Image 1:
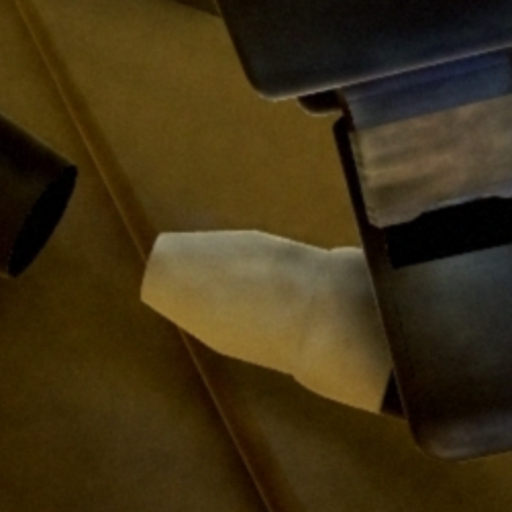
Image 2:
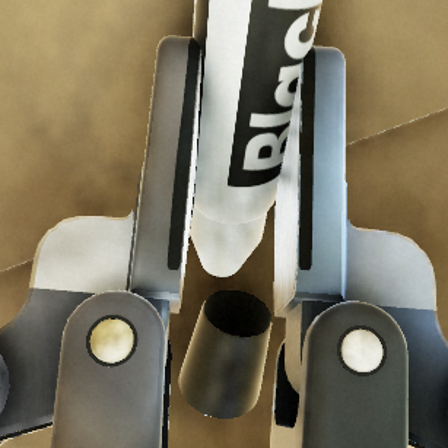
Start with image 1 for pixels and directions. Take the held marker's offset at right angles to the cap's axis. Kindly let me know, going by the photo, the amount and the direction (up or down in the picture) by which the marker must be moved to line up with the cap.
Down, 1.7 mm
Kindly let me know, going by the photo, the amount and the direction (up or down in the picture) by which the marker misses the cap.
Up, 1.7 mm
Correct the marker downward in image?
Yes
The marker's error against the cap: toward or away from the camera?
Away
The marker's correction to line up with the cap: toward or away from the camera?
Toward
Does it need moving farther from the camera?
No.
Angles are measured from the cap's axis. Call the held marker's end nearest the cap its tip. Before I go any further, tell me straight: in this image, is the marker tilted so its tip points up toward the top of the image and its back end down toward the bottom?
No
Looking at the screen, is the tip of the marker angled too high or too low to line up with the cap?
Too low
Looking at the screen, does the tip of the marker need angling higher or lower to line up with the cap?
Higher
